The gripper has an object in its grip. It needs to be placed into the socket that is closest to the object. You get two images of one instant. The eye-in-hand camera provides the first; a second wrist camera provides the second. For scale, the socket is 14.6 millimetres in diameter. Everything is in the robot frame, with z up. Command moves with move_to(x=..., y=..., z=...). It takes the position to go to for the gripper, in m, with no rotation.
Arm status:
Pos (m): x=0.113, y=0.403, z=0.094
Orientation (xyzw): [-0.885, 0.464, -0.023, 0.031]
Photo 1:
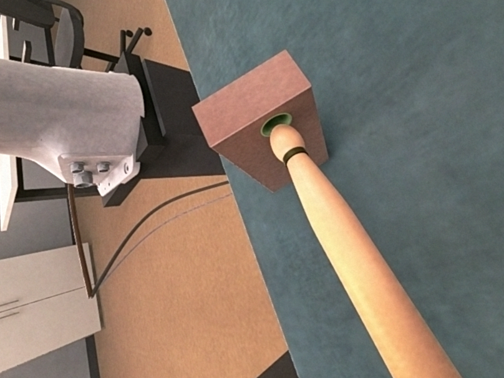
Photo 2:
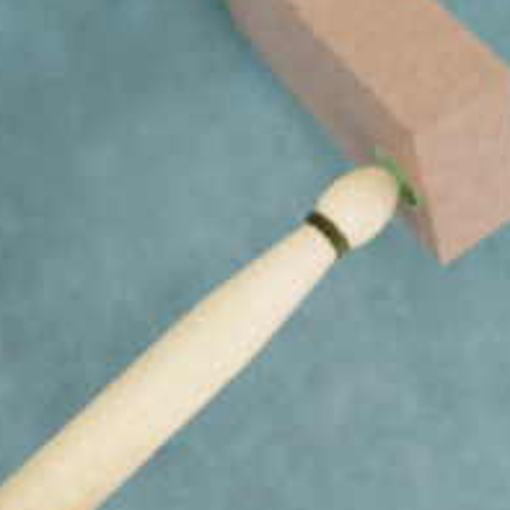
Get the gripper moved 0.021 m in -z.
move_to(x=0.113, y=0.403, z=0.073)

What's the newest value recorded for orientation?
[-0.885, 0.464, -0.023, 0.031]
